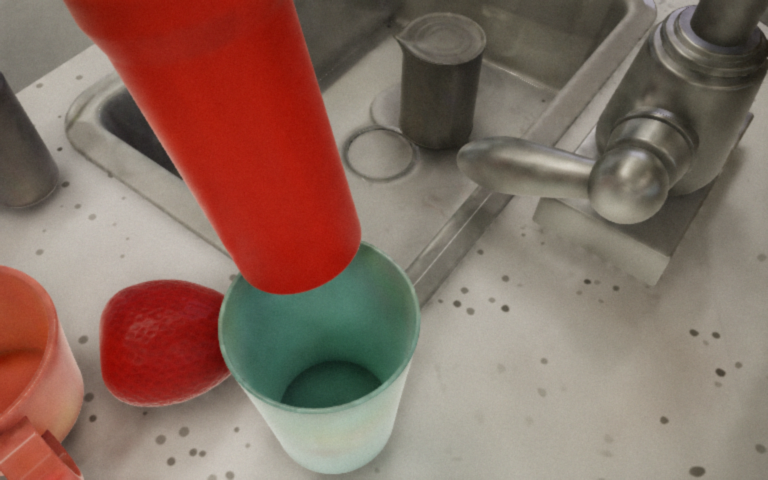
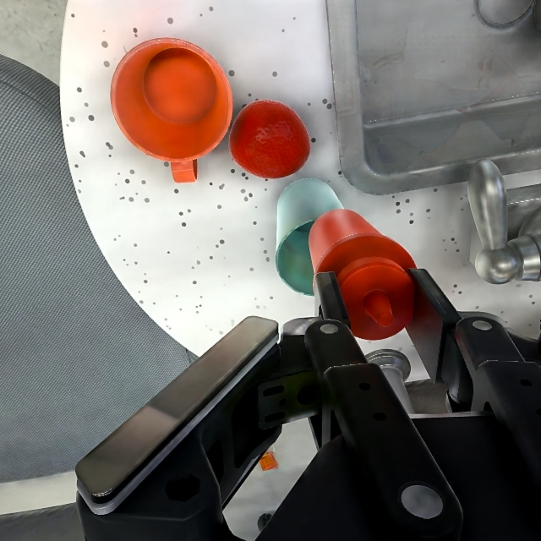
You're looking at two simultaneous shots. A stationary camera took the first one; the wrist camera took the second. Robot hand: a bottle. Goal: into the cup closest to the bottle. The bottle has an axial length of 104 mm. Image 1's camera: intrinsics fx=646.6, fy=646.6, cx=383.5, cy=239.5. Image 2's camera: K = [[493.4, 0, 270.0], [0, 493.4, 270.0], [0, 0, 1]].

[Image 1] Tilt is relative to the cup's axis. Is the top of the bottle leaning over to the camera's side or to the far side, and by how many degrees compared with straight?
To the far side, 11 degrees.

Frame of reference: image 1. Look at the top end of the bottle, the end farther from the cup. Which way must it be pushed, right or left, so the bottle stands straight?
Right

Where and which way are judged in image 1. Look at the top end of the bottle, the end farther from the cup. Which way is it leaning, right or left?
Left

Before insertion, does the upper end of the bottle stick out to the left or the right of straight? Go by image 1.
left

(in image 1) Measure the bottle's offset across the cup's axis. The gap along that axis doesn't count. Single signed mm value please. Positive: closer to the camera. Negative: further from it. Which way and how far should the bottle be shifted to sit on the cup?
16.4

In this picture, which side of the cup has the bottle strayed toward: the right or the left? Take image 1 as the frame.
It has strayed toward the left.
